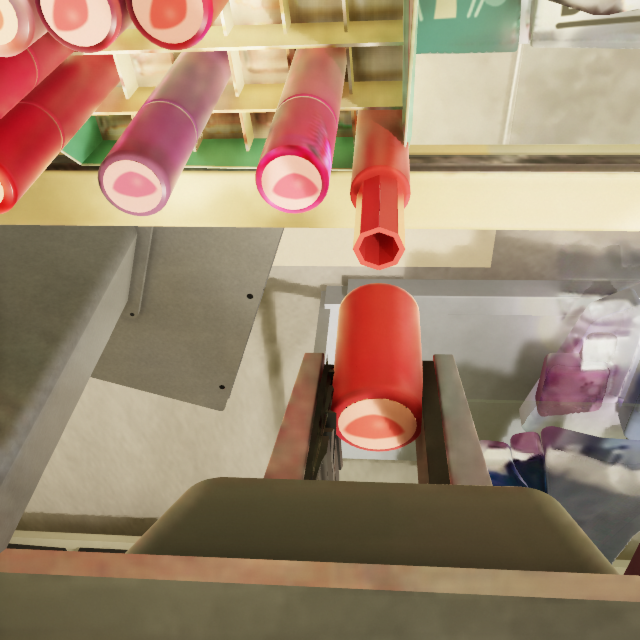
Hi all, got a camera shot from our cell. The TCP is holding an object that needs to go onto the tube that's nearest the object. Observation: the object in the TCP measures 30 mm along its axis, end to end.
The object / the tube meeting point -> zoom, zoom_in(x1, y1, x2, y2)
zoom_in(210, 130, 580, 500)
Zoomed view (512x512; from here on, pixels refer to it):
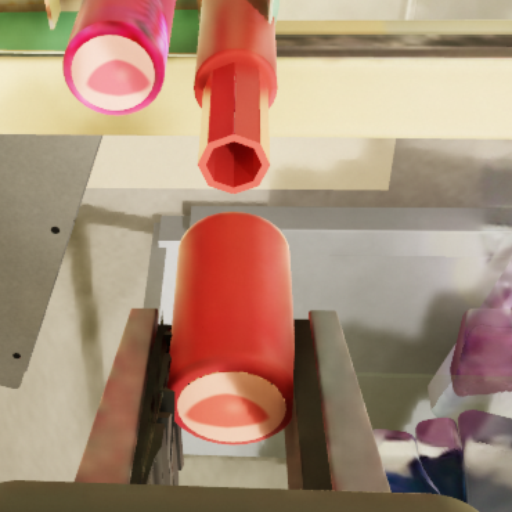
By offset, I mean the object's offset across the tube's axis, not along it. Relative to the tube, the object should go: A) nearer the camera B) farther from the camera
B
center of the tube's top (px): (233, 165)
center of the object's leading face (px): (233, 253)
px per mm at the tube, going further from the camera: 4.6
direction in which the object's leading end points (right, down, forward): [0.08, -0.66, 0.75]
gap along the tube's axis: 28.9 mm
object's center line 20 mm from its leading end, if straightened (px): (231, 348)
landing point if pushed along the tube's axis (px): (235, 148)
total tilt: 1°
